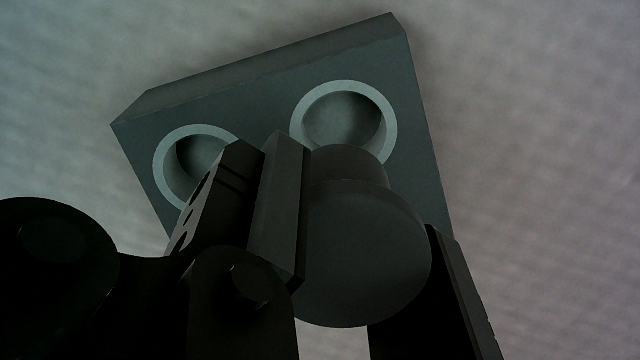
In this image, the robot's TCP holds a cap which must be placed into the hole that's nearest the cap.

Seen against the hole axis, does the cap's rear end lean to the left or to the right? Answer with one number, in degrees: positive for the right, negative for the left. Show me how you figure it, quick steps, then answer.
Leading end at [338, 184]
20 mm back along its center line: [342, 241]
If it were straight, that would be at [341, 233]
The difference has a component of 0.7 px to the right
At about 5.44 px/mm, that's 0.7 / 5.44 = 0.1 mm
Its rear end leans asin(0.1 / 20) = 0° that way
Final answer: 0
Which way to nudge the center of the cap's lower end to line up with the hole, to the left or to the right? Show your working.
Leading end at [338, 184], hole at [343, 132]
Gap along the axis ≈ 31.6 mm
Pushed straight in, it lands at [335, 131]
Its miss has a component of 7.2 px to the left
Scale that way ≈ 3.67 px/mm
Offset = 7.2 / 3.67 = 2.0 mm
Final answer: right
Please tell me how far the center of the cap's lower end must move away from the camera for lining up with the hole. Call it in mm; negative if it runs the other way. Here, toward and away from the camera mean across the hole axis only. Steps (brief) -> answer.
Leading end at [338, 184], hole at [343, 132]
Gap along the axis ≈ 31.6 mm
Pushed straight in, it lands at [335, 131]
Its miss has a component of 1.4 px nearer to the camera
Scale that way ≈ 3.44 px/mm
Offset = 1.4 / 3.44 = 0.4 mm
Final answer: 0.4
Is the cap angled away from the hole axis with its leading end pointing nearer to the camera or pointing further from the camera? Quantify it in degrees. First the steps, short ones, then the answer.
If it were straight, the cap would be seen about 27° from end-on
It's seen about 32° from end-on
Its rear end leans 32 - 27 = 5° further from the camera, so its leading end points nearer to the camera
Final answer: 5° nearer
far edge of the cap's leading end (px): [341, 223]
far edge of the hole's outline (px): [345, 171]
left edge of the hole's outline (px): [300, 135]
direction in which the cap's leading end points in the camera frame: [0.00, -0.53, 0.85]
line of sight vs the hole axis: 21°
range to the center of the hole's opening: 14.2 cm
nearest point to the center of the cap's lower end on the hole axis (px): [347, 185]
